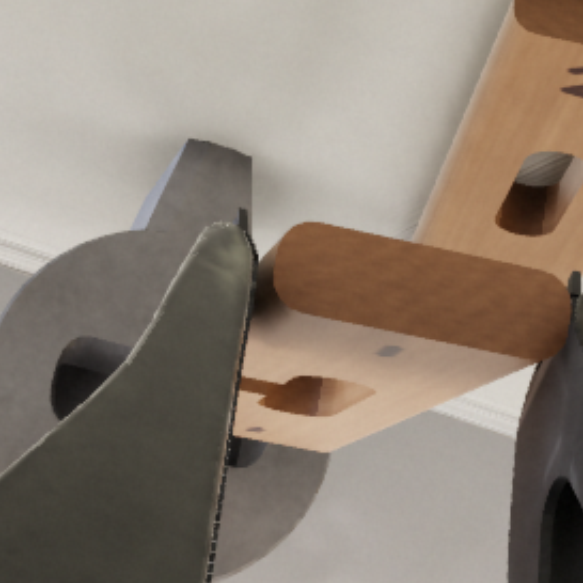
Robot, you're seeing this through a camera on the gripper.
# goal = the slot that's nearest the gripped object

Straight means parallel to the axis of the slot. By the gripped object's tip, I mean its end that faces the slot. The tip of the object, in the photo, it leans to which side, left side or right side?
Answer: right

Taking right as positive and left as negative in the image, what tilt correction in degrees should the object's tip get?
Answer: -6°

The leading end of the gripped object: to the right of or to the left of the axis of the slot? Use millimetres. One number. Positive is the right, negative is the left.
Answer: 7.1

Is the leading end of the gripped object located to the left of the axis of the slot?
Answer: no

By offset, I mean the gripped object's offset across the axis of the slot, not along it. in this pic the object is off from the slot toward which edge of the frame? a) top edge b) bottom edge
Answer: b

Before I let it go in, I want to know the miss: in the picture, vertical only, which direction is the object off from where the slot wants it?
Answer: Down

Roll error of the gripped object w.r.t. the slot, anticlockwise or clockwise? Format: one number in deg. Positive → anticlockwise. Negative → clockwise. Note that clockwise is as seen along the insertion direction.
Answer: 3

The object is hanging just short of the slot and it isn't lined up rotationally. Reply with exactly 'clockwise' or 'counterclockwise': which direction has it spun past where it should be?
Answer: counterclockwise

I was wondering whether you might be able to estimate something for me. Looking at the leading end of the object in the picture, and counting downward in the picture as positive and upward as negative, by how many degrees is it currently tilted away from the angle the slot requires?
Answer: -7°

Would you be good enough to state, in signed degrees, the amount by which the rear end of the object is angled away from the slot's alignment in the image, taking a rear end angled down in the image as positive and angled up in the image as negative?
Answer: +7°
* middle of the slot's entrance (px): (163, 402)
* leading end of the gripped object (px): (250, 407)
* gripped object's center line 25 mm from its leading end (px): (285, 384)
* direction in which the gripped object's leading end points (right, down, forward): [-0.27, 0.27, 0.93]
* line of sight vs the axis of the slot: 19°
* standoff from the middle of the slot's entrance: 21.4 mm
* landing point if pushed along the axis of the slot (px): (209, 440)
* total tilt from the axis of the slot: 10°
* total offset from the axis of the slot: 8.7 mm
